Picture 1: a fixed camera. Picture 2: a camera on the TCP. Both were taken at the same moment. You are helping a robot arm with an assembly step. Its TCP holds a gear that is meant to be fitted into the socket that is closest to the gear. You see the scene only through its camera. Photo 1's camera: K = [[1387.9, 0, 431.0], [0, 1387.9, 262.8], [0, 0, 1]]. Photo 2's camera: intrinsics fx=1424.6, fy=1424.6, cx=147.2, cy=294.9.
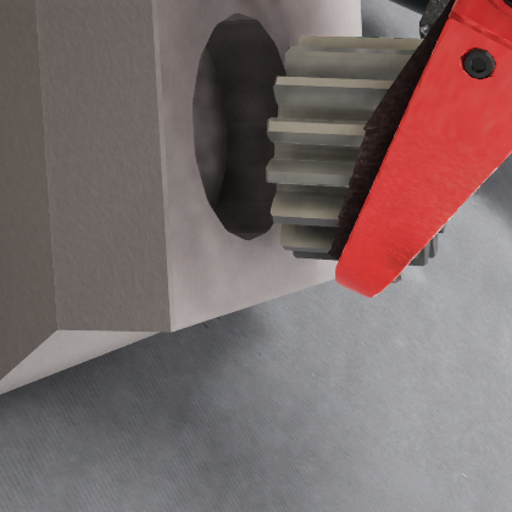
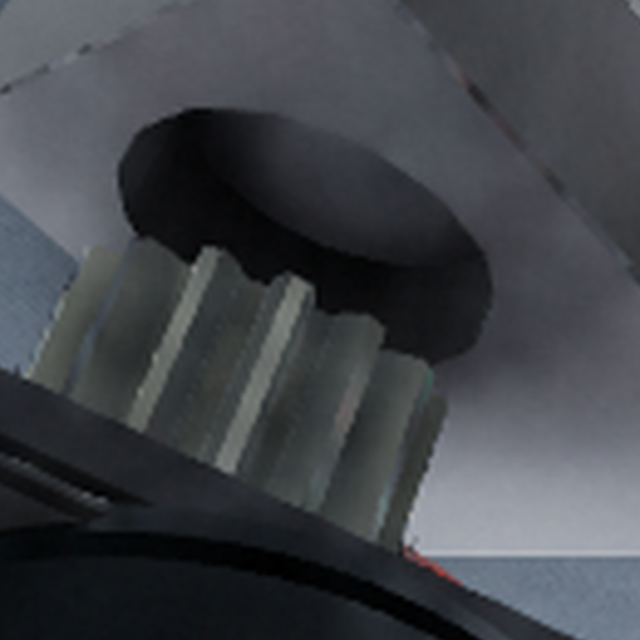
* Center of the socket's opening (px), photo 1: [247, 127]
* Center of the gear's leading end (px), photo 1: [301, 147]
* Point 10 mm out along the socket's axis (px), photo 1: [295, 125]
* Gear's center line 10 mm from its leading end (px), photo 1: [351, 149]
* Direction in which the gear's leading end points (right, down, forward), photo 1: [-0.98, -0.06, 0.21]
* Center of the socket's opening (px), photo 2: [298, 249]
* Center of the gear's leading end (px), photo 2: [256, 342]
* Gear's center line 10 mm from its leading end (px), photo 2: [222, 425]
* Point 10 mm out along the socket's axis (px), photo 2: [262, 323]
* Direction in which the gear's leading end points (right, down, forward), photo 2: [0.38, -0.85, 0.35]
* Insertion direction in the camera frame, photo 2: [0.42, -0.78, 0.46]
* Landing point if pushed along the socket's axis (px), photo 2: [290, 272]
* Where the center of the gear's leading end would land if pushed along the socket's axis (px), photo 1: [255, 148]
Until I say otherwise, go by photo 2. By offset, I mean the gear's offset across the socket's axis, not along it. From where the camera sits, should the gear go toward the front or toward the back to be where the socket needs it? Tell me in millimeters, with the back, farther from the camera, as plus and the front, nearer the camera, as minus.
-5 mm
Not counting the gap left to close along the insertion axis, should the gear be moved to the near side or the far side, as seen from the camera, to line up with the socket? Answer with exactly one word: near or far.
near
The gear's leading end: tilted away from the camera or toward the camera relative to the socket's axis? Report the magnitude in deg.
Toward, 7°
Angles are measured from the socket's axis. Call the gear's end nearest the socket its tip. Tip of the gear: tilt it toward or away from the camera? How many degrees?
Away, 7°
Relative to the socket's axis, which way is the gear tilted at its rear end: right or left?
Right
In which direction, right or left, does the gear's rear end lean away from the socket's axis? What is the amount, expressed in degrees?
Right, 3°
